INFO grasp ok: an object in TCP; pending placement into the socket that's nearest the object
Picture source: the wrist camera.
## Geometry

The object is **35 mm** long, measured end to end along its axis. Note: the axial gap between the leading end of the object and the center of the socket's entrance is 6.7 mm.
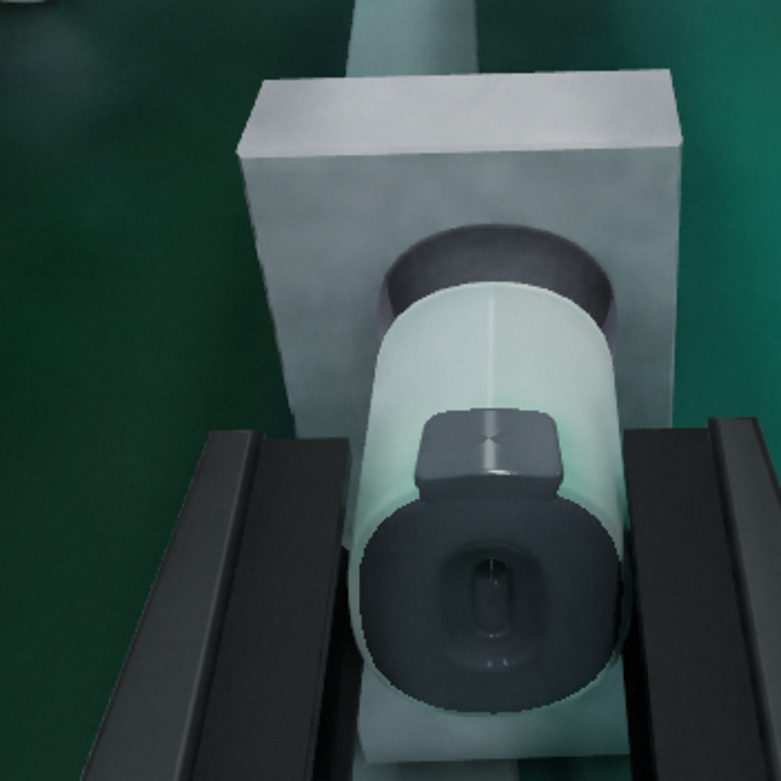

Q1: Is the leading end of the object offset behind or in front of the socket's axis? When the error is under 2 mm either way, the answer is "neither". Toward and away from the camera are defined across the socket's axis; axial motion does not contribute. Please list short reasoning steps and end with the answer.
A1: Leading end at (495, 396), socket at (497, 333)
Gap along the axis ≈ 6.7 mm
Pushed straight in, it lands at (497, 359)
Its miss has a component of 25.9 px away from the viewer
Scale that way ≈ 6.59 px/mm
Offset = 25.9 / 6.59 = 3.9 mm
Final answer: behind

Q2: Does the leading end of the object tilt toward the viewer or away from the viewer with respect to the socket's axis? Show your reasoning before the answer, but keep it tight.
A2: Leading end at (495, 396)
30 mm back along its center line: (492, 569)
If it were straight, that would be at (486, 602)
The difference has a component of 30.6 px toward the viewer
At about 7.01 px/mm, that's 30.6 / 7.01 = 4.4 mm
Its rear end leans asin(4.4 / 30) = 8° that way, so its leading end points away from the viewer
Final answer: away

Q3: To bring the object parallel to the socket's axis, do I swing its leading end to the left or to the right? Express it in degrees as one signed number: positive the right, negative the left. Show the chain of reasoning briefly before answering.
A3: Leading end at (495, 396)
30 mm back along its center line: (492, 569)
If it were straight, that would be at (486, 602)
The difference has a component of 4.6 px to the right
At about 10.57 px/mm, that's 4.6 / 10.57 = 0.4 mm
Its rear end leans asin(0.4 / 30) = 1° that way, so its leading end points to the left
Final answer: 1
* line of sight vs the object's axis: 33°
